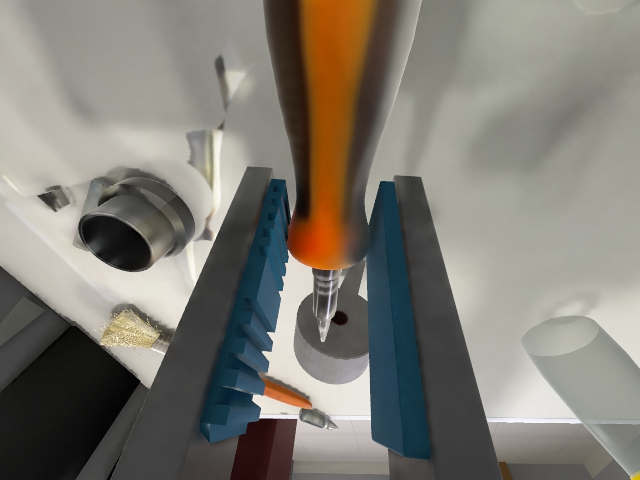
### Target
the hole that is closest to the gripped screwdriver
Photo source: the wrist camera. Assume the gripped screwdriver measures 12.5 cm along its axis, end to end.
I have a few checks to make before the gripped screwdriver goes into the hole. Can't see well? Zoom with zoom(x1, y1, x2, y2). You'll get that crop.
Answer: zoom(230, 270, 380, 420)
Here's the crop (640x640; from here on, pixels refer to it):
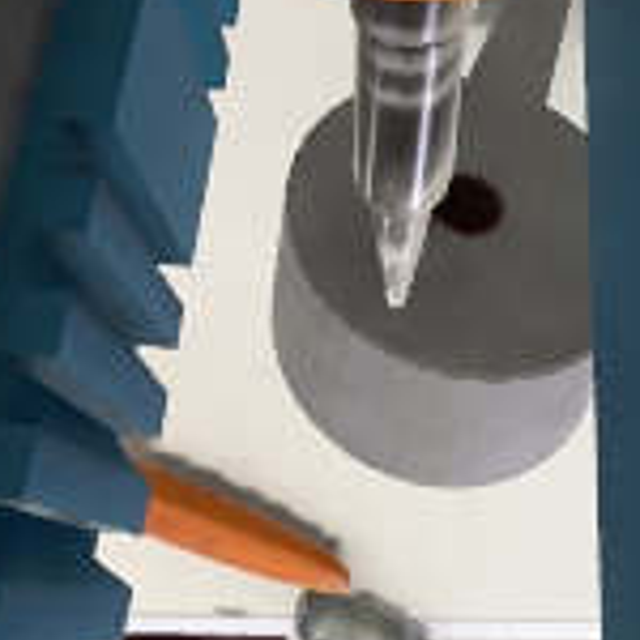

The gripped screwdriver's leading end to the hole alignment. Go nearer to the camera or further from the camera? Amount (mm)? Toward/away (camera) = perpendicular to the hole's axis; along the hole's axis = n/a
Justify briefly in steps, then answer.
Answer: Leading end at (396, 299), hole at (466, 204)
Gap along the axis ≈ 5.6 mm
Pushed straight in, it lands at (387, 335)
Its miss has a component of 148.0 px nearer to the camera
Scale that way ≈ 8.56 px/mm
Offset = 148.0 / 8.56 = 17.3 mm
Final answer: Further, 17.3 mm

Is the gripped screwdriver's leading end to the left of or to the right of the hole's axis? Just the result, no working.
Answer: Left
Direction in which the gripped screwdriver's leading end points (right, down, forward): [-0.02, 0.82, 0.56]
